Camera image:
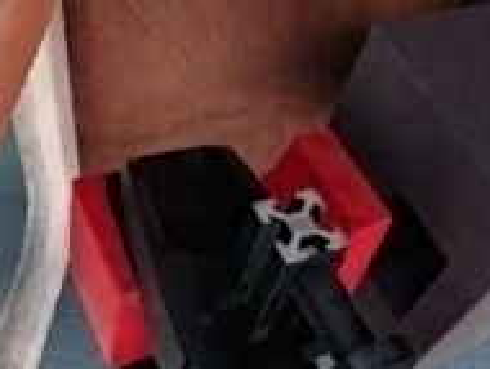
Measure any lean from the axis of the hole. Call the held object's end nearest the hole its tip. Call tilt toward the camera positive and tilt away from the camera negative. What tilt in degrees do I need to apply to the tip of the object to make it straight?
+2°
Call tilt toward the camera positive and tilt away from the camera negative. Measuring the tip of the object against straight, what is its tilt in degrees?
-2°
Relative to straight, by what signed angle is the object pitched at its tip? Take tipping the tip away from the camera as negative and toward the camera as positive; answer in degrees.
-2°
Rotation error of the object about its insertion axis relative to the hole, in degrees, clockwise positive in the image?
-6
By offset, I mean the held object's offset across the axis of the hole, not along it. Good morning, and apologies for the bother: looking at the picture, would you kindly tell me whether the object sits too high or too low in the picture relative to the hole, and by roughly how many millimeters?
Too high, by 11 mm
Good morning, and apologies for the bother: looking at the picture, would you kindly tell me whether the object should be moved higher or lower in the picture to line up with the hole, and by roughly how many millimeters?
Lower, by 11 mm
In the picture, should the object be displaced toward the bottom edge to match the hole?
Yes
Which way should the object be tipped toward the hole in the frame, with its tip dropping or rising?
rising
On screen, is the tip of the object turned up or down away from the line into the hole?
down
